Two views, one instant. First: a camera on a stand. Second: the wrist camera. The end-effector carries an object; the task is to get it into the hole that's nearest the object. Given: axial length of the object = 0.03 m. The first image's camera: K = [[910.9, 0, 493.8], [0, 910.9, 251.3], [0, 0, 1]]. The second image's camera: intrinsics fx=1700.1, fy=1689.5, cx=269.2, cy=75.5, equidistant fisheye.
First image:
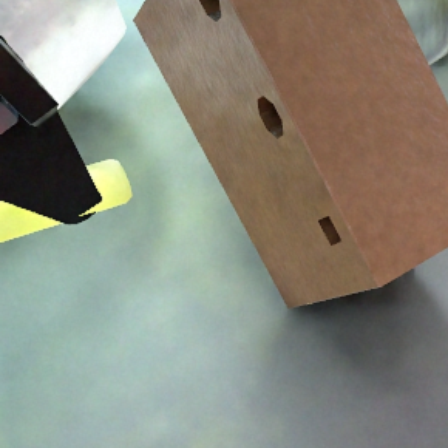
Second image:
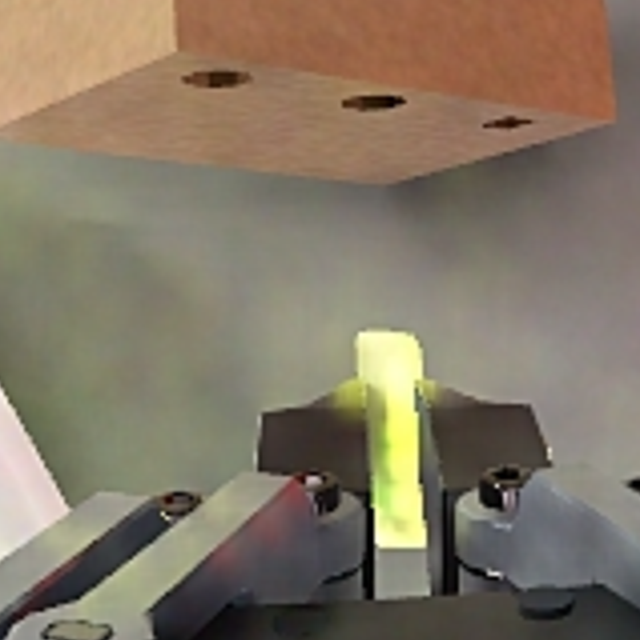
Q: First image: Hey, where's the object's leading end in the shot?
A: (126, 178)

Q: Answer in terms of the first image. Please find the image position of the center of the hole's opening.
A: (270, 117)

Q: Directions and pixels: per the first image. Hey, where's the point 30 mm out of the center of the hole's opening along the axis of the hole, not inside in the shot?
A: (136, 174)

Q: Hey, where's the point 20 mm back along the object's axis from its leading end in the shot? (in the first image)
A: (18, 211)

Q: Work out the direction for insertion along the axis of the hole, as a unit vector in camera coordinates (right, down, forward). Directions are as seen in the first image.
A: [0.72, -0.44, 0.54]

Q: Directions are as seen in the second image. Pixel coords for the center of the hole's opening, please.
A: (373, 102)

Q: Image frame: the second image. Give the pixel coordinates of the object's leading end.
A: (385, 330)

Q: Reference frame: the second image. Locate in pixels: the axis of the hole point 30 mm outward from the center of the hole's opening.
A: (384, 315)

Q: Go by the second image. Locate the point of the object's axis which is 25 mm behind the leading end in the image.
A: (393, 512)

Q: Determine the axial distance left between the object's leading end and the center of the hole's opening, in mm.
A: 32.1 mm

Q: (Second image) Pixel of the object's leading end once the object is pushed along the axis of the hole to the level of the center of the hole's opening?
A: (373, 102)

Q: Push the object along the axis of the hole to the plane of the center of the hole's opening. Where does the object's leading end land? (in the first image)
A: (270, 117)

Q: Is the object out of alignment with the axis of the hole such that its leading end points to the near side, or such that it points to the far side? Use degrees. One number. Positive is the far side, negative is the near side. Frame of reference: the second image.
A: 8.1

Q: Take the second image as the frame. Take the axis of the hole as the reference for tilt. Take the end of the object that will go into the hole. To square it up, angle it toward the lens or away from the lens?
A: Toward the lens
